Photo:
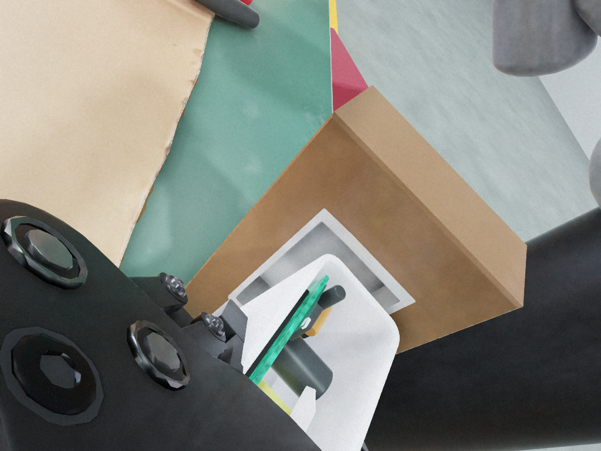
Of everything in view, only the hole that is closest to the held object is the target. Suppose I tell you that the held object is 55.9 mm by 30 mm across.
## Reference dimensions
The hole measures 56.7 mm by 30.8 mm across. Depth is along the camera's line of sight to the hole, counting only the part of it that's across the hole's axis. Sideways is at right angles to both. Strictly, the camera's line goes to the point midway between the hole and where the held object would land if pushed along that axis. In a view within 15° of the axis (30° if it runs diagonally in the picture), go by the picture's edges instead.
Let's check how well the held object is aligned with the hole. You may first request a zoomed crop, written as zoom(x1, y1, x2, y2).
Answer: zoom(200, 111, 540, 451)
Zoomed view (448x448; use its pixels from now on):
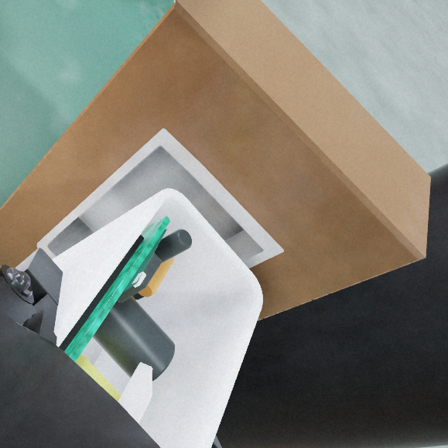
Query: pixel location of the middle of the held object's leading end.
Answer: (135, 275)
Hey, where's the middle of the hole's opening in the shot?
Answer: (138, 247)
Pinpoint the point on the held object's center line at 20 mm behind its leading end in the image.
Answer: (90, 342)
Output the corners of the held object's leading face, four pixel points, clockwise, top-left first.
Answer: (39, 268), (175, 183), (264, 285), (106, 341)
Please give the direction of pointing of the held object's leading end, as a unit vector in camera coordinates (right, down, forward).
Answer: [0.45, -0.49, 0.75]
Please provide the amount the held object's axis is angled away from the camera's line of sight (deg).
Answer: 53°
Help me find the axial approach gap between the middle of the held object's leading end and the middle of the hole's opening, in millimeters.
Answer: 7 mm
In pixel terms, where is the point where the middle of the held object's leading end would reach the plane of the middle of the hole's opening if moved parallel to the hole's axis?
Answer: (149, 255)
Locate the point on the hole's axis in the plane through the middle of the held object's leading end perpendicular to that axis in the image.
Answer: (124, 267)
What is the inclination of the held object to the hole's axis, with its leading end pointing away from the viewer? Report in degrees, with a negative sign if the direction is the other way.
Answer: 1
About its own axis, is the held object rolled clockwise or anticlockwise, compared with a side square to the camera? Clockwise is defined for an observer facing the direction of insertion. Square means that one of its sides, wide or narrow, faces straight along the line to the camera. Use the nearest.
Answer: clockwise
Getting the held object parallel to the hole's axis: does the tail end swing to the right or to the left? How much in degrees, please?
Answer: 0°
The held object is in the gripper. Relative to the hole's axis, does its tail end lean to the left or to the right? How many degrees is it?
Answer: 0°
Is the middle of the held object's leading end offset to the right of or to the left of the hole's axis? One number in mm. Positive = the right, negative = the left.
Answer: 3
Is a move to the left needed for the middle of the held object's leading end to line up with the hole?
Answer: yes
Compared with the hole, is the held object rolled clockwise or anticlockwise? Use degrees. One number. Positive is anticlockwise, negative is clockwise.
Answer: -4
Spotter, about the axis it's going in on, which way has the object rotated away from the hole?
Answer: Clockwise
